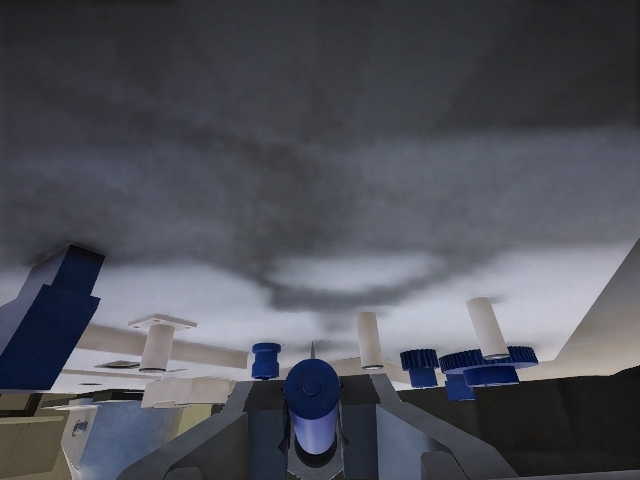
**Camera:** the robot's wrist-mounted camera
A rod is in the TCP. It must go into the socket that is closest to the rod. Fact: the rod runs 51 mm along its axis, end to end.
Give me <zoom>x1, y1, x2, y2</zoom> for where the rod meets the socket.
<zoom>260, 350, 390, 480</zoom>
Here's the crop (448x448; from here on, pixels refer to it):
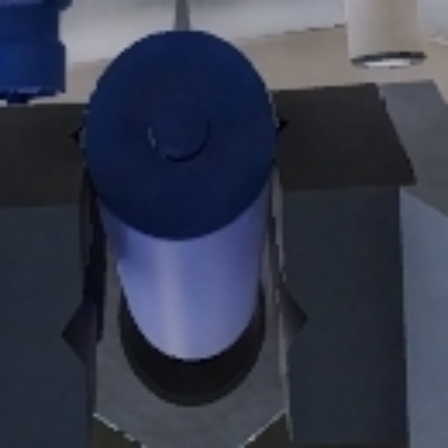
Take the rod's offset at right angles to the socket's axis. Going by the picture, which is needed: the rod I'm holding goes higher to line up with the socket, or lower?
lower
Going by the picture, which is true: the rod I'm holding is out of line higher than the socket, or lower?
higher
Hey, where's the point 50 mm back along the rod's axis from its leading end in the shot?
(181,124)
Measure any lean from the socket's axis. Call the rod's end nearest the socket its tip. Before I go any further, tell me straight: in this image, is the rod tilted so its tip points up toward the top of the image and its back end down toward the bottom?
No
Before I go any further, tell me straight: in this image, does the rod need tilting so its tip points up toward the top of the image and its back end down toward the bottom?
Yes
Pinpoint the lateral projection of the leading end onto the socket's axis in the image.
(192,321)
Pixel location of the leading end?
(192,277)
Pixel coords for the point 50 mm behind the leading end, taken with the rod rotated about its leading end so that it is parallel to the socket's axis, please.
(192,312)
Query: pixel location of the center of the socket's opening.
(192,311)
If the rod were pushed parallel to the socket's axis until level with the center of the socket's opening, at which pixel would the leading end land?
(193,271)
